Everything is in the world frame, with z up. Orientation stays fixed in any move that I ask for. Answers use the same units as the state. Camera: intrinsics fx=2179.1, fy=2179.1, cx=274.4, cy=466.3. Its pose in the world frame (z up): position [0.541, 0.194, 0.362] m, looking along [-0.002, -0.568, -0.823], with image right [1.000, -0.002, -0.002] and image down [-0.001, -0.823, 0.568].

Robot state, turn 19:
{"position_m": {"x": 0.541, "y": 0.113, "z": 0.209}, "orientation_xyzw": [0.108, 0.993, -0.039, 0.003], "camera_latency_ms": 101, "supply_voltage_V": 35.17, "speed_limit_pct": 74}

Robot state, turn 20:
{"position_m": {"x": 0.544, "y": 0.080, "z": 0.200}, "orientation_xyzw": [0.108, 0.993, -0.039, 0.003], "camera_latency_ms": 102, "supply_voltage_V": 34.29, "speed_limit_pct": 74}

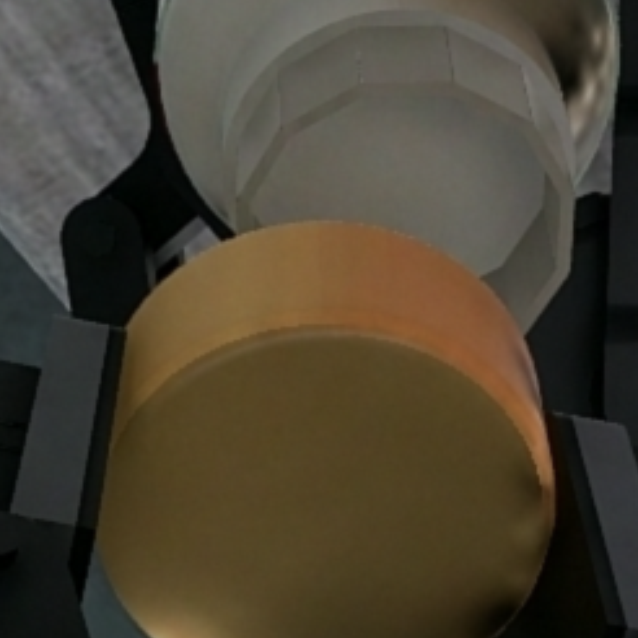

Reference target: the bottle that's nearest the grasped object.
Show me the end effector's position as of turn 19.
{"x": 0.541, "y": 0.113, "z": 0.209}
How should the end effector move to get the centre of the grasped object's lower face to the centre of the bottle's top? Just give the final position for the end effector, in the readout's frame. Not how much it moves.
{"x": 0.553, "y": 0.086, "z": 0.175}
